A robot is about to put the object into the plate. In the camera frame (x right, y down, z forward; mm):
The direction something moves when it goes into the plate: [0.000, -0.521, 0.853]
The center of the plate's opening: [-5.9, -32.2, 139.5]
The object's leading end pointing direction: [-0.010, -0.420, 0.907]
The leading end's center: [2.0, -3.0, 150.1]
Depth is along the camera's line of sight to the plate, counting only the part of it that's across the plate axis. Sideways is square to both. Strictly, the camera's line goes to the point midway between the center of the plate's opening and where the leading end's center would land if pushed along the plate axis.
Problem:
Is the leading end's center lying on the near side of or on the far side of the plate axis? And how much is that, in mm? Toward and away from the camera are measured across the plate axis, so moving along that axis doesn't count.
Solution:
far side, 30.2 mm
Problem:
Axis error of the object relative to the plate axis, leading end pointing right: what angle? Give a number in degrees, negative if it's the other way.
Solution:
0
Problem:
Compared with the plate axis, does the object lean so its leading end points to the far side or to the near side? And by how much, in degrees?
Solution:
far side, 7°
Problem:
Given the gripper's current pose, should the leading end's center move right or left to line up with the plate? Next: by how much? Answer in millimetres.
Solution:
left, 8.9 mm
